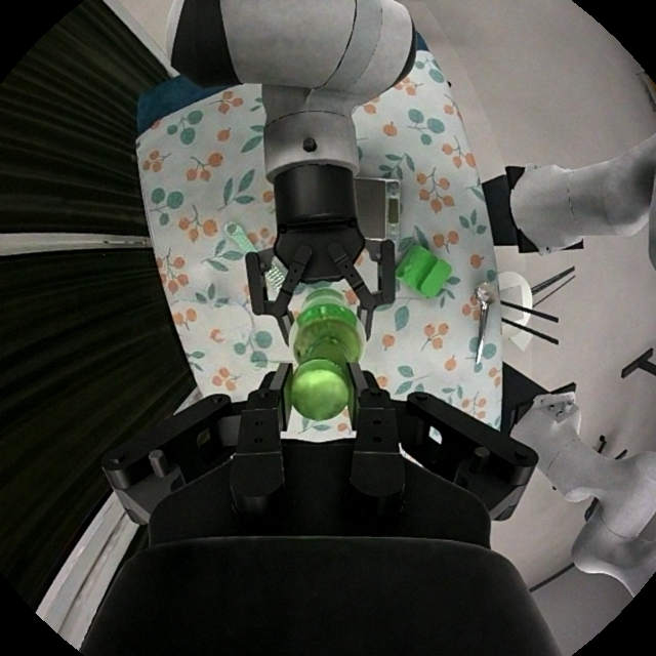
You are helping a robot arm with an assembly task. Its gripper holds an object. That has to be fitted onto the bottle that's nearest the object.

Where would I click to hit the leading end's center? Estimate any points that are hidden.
[319, 382]

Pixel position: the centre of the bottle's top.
[329, 369]

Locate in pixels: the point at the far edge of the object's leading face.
[319, 406]

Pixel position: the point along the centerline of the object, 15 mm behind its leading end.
[319, 395]

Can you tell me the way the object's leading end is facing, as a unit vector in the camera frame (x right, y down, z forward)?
[-0.03, -0.24, 0.97]

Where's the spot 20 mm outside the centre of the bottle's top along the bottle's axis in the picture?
[330, 382]

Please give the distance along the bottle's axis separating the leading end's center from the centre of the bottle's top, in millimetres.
20 mm

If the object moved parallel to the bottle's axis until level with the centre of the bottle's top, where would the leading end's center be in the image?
[320, 369]

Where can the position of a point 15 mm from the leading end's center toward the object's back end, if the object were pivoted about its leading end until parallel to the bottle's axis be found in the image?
[319, 395]

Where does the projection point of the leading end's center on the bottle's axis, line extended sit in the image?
[330, 382]
